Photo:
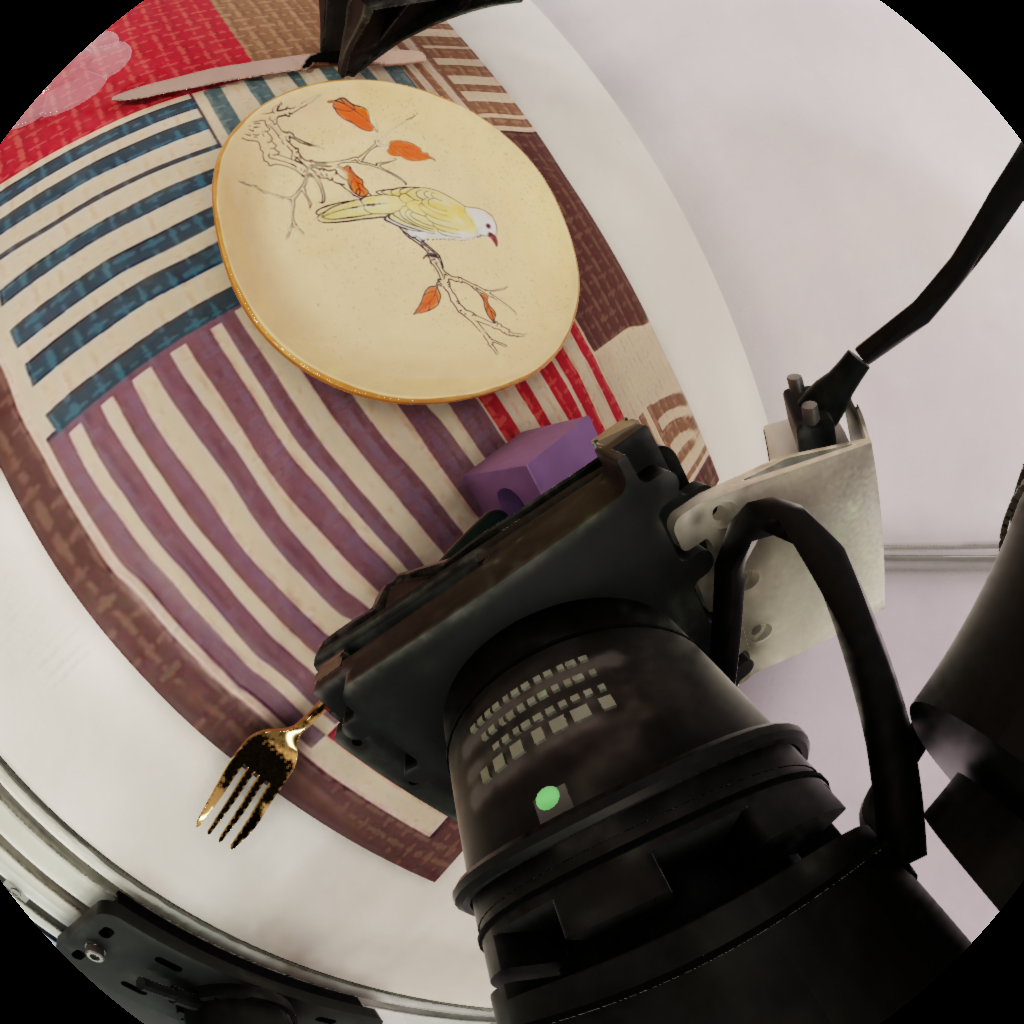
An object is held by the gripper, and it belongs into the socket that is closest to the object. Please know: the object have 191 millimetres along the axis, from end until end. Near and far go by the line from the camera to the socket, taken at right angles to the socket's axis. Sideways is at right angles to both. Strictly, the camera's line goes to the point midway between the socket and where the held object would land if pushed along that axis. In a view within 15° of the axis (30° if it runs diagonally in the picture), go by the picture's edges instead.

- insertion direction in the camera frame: [0.65, -0.56, 0.52]
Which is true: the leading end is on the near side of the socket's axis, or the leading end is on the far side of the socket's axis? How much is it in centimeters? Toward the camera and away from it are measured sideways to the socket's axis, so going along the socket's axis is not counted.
0.67 cm to the far side
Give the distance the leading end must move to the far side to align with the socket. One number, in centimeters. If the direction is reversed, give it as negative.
-0.67
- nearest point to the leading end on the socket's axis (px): [511, 509]
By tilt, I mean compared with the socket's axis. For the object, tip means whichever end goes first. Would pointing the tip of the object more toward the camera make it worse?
Yes
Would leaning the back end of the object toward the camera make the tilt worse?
No
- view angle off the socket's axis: 58 degrees
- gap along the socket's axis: 0.16 cm
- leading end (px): [506, 515]
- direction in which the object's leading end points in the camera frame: [0.61, -0.64, 0.46]
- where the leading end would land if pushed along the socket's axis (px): [508, 513]
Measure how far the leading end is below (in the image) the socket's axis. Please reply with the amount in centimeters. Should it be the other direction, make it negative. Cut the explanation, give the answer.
0.02
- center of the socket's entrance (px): [513, 507]
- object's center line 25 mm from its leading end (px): [471, 551]
